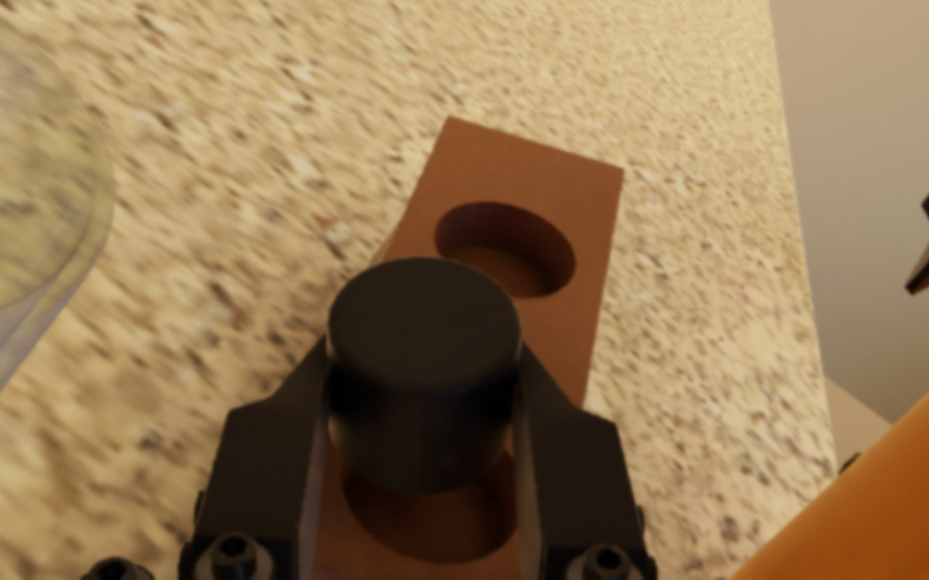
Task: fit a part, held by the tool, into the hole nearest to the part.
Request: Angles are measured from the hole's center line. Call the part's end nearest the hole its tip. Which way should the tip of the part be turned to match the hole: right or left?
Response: Left
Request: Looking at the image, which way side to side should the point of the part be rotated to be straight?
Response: Left
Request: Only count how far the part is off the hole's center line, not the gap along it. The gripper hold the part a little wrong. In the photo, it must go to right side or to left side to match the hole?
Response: Right side
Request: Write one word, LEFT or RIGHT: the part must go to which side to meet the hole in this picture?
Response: RIGHT
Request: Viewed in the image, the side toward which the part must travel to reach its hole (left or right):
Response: Right
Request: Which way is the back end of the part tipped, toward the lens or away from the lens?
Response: Toward the lens
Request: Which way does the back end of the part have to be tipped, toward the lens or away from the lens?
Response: Away from the lens
